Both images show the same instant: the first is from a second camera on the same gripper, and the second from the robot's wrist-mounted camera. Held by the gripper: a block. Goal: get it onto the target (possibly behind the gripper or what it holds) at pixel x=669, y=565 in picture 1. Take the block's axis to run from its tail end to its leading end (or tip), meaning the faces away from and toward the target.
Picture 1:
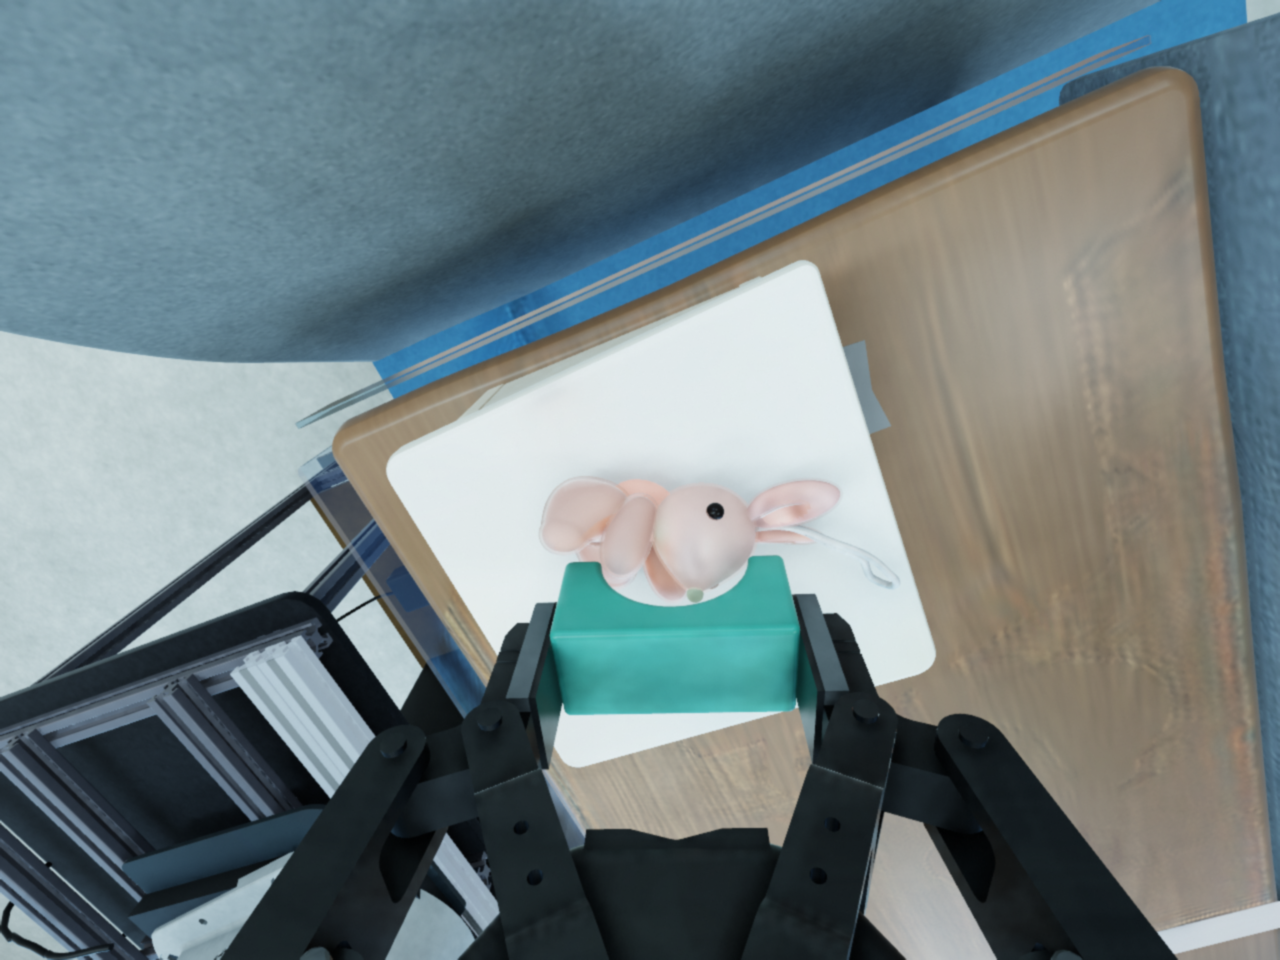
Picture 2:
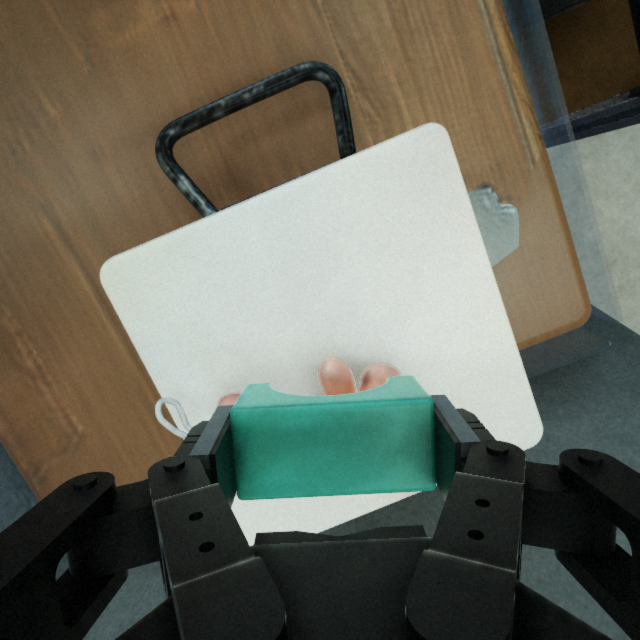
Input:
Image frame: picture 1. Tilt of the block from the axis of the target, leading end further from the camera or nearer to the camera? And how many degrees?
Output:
7 deg nearer
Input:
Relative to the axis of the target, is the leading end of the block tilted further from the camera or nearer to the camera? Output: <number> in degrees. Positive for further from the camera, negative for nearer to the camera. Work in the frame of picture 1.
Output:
-7
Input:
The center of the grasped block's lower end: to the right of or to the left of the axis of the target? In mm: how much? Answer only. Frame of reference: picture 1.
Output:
2 mm right
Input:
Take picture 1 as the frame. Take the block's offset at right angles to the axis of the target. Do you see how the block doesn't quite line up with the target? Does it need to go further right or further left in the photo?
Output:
It needs to go further left.
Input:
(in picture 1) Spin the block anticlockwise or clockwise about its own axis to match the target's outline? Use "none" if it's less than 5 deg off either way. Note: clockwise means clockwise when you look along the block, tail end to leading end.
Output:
Anticlockwise
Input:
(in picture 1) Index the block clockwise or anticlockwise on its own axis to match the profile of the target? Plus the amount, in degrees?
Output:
19 deg anticlockwise
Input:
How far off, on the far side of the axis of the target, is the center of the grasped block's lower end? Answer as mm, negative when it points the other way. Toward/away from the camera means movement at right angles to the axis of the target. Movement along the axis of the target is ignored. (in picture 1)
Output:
-9
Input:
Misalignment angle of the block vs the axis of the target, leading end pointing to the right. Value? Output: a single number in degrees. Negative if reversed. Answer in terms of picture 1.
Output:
-1
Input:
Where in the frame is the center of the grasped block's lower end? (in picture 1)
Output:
(675, 596)
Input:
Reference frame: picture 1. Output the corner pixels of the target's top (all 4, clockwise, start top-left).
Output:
(366, 450), (815, 259), (942, 670), (569, 774)
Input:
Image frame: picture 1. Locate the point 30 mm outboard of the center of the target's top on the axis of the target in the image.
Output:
(667, 618)
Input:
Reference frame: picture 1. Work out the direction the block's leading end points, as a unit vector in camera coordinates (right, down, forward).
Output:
[0.04, -0.50, 0.87]
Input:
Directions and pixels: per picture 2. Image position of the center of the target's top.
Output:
(334, 364)
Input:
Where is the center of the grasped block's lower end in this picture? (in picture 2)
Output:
(331, 417)
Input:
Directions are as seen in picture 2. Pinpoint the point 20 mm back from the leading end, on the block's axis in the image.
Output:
(333, 439)
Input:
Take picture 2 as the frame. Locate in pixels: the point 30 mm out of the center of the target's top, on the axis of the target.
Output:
(337, 392)
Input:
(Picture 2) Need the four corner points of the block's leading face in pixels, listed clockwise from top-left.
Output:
(245, 383), (413, 373), (416, 451), (251, 460)
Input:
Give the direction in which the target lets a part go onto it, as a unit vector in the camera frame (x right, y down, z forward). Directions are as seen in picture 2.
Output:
[-0.01, -0.23, 0.97]
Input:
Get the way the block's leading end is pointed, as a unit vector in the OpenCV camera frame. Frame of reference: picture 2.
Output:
[0.00, -0.12, 0.99]
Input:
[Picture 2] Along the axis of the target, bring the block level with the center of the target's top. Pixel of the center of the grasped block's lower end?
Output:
(328, 384)
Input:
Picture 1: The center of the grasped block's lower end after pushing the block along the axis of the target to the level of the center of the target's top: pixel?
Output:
(675, 542)
